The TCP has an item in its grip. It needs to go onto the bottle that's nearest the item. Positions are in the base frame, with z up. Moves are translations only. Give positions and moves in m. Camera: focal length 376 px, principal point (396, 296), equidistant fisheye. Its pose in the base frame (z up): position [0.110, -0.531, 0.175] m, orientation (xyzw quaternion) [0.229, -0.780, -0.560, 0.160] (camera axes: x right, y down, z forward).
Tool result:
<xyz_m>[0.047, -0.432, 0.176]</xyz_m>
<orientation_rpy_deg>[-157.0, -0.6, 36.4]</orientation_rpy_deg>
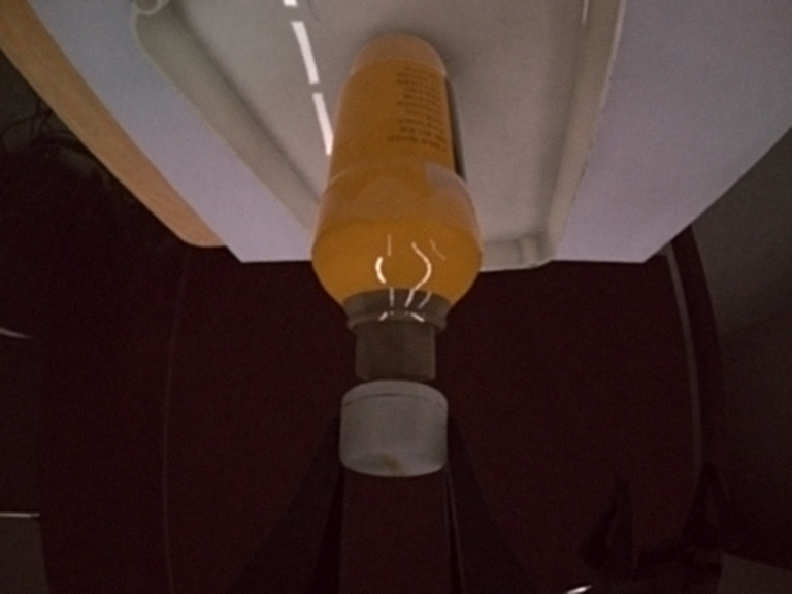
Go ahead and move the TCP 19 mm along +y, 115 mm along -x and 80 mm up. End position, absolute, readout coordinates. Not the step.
[-0.068, -0.413, 0.256]
